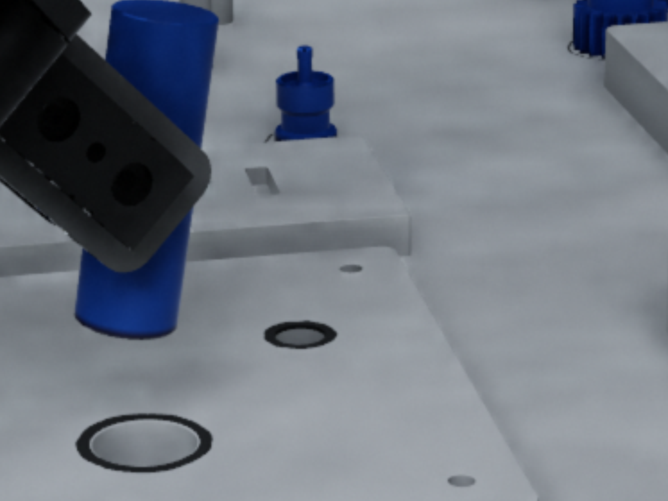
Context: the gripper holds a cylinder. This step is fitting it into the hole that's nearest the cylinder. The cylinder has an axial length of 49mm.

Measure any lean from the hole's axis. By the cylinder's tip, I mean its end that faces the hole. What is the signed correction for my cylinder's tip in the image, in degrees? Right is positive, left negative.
9°
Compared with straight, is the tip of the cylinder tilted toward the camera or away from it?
The tip is tilted 4° toward the camera.
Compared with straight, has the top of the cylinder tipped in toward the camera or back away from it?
It has tipped 4 degrees back away from the camera.
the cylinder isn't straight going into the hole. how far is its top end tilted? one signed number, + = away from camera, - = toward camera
+4°
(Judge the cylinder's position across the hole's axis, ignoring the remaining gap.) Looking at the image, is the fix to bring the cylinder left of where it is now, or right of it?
The fix is to bring it right.
